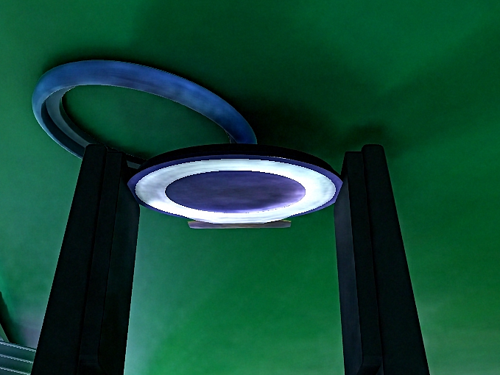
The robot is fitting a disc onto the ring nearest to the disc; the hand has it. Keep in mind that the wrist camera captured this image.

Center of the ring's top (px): (142, 142)
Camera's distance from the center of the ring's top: 15.0 cm
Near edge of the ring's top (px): (147, 86)
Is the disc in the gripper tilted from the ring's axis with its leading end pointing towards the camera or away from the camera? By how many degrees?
Towards, 3°
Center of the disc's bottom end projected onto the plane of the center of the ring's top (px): (243, 160)
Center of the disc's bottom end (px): (236, 191)
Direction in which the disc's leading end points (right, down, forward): [0.00, -0.96, 0.29]
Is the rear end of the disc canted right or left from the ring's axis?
Right
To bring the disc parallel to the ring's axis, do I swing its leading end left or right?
Right
